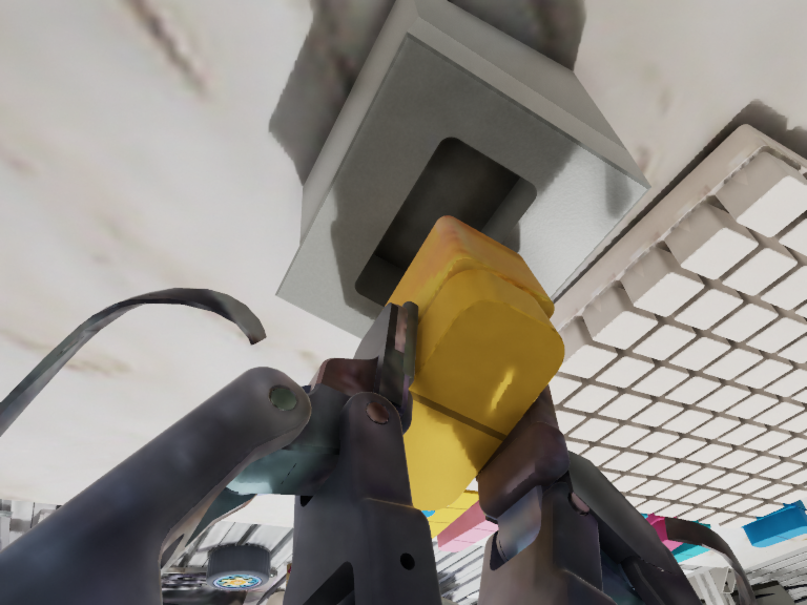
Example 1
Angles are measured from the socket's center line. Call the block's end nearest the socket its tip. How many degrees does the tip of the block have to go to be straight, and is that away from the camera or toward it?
11°, toward the camera
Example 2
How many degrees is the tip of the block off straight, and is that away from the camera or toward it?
11°, away from the camera
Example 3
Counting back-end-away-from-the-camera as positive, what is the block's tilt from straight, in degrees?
-11 degrees
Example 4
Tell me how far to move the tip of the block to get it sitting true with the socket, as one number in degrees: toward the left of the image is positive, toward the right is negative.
-9°
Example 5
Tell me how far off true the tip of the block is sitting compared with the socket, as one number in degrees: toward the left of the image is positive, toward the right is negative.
9°
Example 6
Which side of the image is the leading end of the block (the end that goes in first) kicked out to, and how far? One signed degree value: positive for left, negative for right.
9°
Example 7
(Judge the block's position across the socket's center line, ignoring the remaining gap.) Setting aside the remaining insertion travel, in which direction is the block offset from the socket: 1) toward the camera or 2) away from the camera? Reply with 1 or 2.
2
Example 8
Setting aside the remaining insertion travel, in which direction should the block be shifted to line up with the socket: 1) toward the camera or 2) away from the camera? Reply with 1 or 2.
1
